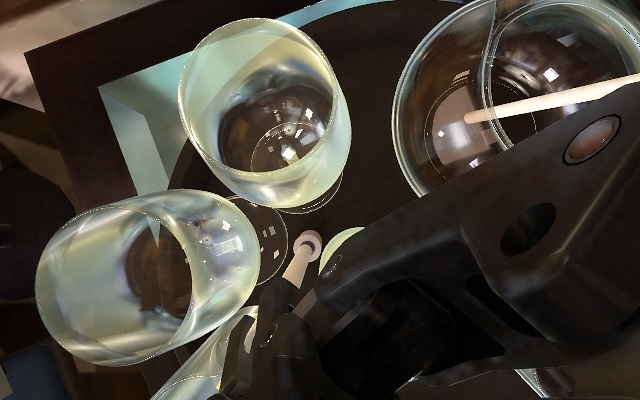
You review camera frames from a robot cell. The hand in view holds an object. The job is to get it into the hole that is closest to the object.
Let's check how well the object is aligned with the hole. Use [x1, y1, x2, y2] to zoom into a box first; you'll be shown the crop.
[250, 220, 350, 320]
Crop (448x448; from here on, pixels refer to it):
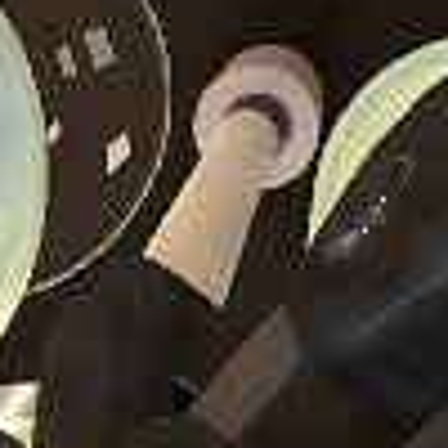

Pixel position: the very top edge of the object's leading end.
(247, 109)

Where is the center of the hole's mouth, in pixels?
(257, 127)

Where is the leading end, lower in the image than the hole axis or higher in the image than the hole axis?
Lower

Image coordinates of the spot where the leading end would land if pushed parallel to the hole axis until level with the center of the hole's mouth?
(249, 136)

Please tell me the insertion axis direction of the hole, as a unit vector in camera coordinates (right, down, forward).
[0.01, 0.01, 1.00]

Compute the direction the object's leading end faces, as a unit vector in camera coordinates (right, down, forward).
[0.02, -0.01, 1.00]

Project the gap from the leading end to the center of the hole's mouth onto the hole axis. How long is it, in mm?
Can't tell exactly when looking along the axis: probably 0 to 28 mm. A look from the side would help.

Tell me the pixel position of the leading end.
(247, 138)

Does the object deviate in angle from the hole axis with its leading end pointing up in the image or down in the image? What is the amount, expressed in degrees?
1° up

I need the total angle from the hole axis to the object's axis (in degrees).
1
